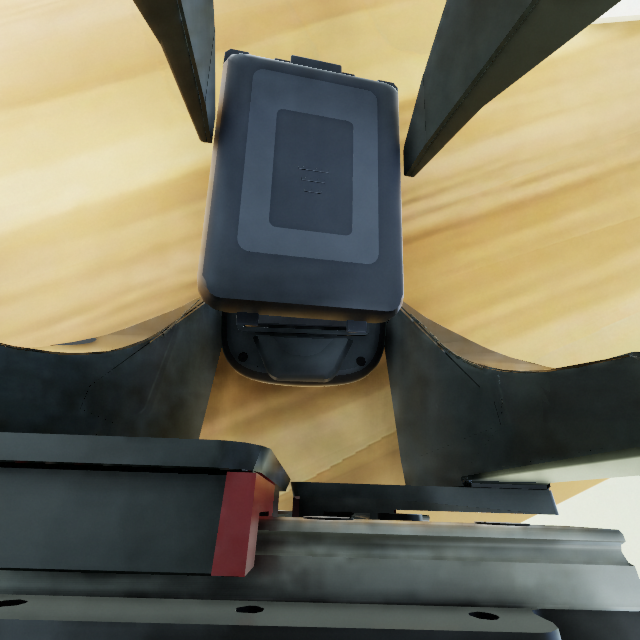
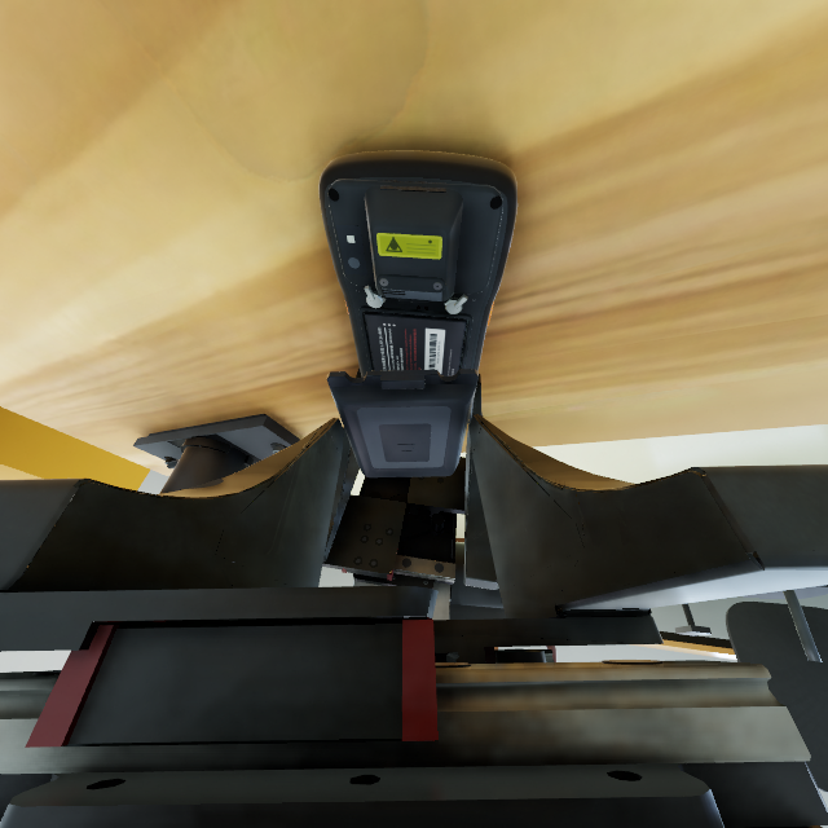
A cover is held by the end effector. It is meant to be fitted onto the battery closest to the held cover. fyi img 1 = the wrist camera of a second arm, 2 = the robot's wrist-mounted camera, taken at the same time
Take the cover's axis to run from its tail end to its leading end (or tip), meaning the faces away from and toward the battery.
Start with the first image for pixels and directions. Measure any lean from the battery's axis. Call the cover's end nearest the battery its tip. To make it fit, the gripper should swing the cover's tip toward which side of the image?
Right
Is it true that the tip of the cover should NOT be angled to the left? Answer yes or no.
yes
